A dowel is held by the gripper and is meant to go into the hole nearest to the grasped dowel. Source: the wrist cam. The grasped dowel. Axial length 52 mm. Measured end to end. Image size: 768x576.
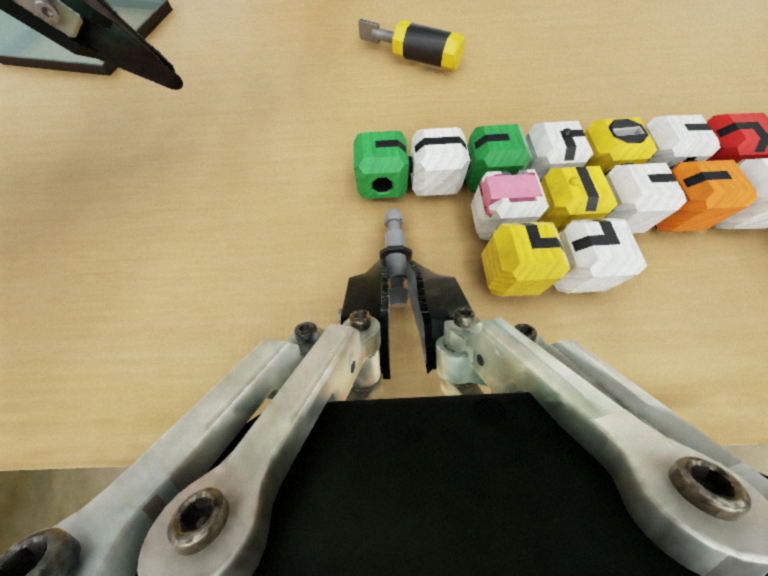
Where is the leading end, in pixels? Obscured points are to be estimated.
(393, 212)
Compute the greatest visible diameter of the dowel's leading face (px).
16 px
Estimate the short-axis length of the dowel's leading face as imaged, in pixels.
10 px
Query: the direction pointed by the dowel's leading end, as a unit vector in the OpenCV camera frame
[-0.03, -0.93, 0.38]
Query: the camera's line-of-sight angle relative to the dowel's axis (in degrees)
52 degrees
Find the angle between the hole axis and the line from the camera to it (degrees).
48 degrees
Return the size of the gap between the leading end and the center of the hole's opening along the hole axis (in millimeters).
16 mm
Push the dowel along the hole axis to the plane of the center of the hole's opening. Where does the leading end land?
(391, 188)
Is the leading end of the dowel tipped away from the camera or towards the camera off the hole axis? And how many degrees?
Away, 1 degree
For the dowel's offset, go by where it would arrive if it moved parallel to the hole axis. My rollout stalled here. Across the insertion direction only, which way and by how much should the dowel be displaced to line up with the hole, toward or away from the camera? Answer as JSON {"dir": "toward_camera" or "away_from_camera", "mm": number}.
{"dir": "toward_camera", "mm": 3}
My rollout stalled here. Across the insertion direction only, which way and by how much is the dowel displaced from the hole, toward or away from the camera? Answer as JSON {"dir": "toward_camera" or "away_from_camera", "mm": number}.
{"dir": "away_from_camera", "mm": 3}
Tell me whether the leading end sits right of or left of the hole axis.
Right
